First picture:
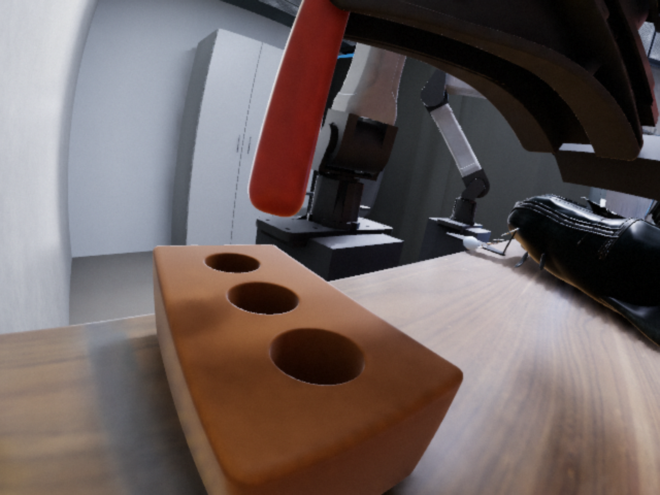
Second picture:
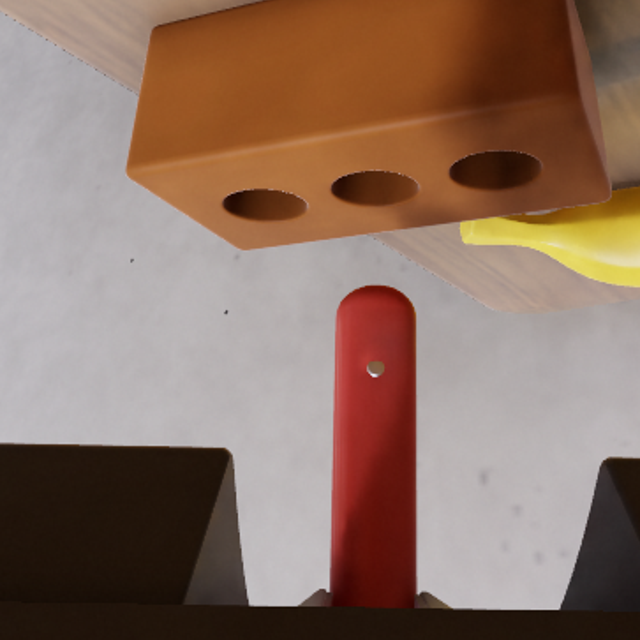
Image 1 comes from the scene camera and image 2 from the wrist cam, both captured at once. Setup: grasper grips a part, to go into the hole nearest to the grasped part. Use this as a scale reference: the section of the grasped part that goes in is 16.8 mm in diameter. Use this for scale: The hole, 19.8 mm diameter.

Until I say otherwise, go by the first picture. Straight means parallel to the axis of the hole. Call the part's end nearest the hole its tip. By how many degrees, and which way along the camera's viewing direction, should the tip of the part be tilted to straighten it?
2° away from the camera
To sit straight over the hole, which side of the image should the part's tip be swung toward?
Right
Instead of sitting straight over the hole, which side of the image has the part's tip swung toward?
Left
